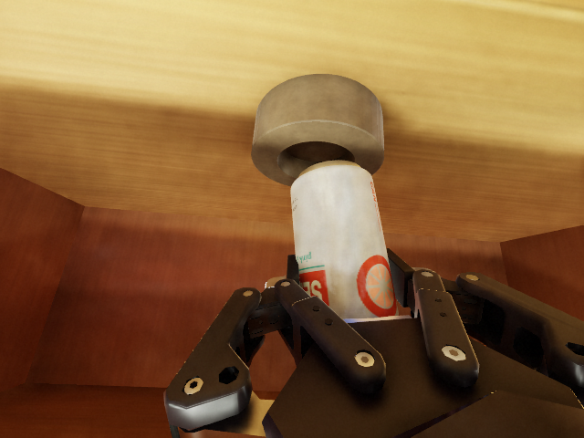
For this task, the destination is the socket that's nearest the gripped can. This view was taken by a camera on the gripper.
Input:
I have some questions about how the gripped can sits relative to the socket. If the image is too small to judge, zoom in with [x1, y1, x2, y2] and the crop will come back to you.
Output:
[160, 80, 430, 350]
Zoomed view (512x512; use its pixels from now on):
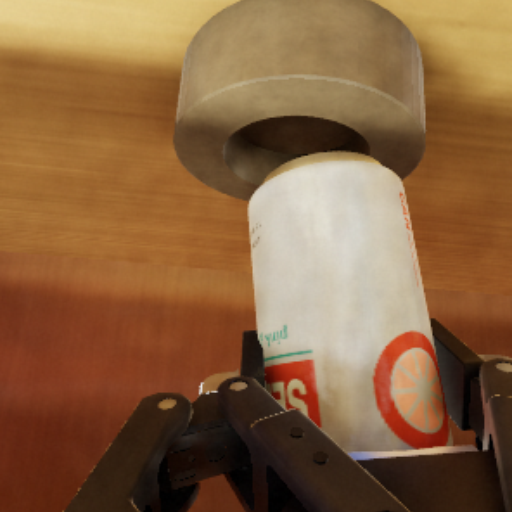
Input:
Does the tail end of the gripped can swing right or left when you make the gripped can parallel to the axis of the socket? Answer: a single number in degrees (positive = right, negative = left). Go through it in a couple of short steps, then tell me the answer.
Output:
Leading end at (321, 182)
50 mm back along its center line: (338, 310)
If it were straight, that would be at (318, 311)
The difference has a component of 19.9 px right
At about 2.89 px/mm, that's 19.9 / 2.89 = 6.9 mm
Its tail end leans asin(6.9 / 50) = 8° that way, so its leading end points left
So: -8
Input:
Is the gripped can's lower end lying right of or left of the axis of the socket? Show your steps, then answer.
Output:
Leading end at (321, 182), socket at (295, 159)
Gap along the axis ≈ 15.5 mm
Pushed straight in, it lands at (322, 147)
Its miss has a component of 26.1 px right
Scale that way ≈ 2.49 px/mm
Offset = 26.1 / 2.49 = 10.5 mm
So: right
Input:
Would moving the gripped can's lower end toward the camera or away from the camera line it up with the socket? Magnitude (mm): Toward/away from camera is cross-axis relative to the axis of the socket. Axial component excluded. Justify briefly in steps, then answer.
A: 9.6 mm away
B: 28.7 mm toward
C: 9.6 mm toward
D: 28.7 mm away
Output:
Leading end at (321, 182), socket at (295, 159)
Gap along the axis ≈ 15.5 mm
Pushed straight in, it lands at (322, 147)
Its miss has a component of 12.3 px toward the camera
Scale that way ≈ 1.28 px/mm
Offset = 12.3 / 1.28 = 9.6 mm
So: A
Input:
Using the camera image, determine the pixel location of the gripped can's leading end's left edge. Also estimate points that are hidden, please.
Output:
(260, 189)
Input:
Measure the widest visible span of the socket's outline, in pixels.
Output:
148 px
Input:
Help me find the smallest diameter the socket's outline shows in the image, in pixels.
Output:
76 px
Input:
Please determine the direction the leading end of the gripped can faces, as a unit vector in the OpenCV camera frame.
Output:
[-0.07, -0.95, 0.30]
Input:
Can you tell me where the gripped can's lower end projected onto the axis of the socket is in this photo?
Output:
(294, 193)
